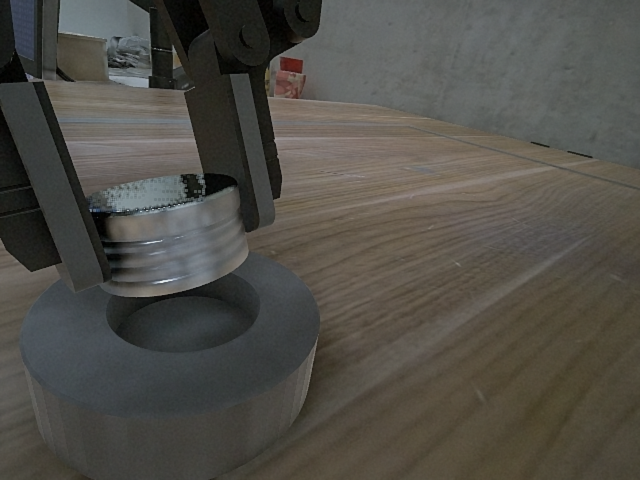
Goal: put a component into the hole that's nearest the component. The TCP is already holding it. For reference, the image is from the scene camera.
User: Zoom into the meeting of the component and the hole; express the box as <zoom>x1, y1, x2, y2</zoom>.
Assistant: <zoom>0, 110, 340, 450</zoom>
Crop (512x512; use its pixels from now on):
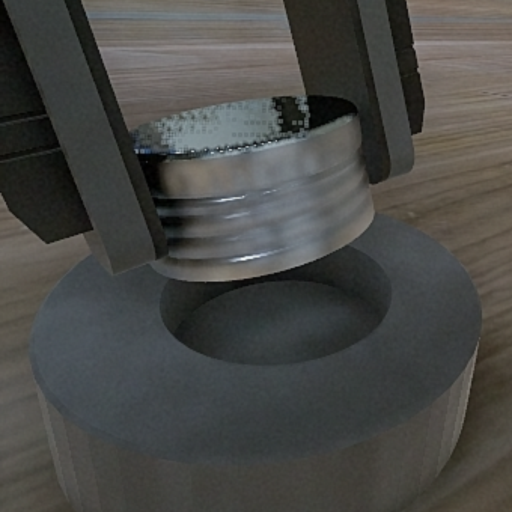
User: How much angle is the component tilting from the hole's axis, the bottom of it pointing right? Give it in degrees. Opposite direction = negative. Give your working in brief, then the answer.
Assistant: Bottom at (267, 227)
10 mm back along its center line: (253, 170)
If it were straight, that would be at (267, 172)
The difference has a component of 13.7 px left
At about 6.76 px/mm, that's 13.7 / 6.76 = 2.0 mm
Its tail end leans asin(2.0 / 10) = 12° that way, so its bottom points right
=> +12
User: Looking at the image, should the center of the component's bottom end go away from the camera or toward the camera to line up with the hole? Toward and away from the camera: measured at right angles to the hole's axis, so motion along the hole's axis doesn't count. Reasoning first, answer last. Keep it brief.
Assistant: Bottom at (267, 227), hole at (283, 289)
Gap along the axis ≈ 10.7 mm
Pushed straight in, it lands at (267, 281)
Its miss has a component of 8.7 px away from the camera
Scale that way ≈ 3.37 px/mm
Offset = 8.7 / 3.37 = 2.6 mm
=> Toward
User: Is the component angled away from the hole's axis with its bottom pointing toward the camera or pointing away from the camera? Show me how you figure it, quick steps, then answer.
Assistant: If it were straight, the component would be seen about 60° from end-on
It's seen about 69° from end-on
Its tail end leans 69 - 60 = 9° away from the camera, so its bottom points toward the camera
=> Toward
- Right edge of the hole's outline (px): (390, 283)
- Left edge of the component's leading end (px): (150, 250)
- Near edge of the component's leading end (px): (262, 275)
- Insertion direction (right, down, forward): [-0.15, 0.89, 0.42]
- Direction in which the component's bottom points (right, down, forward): [0.08, 0.93, 0.36]
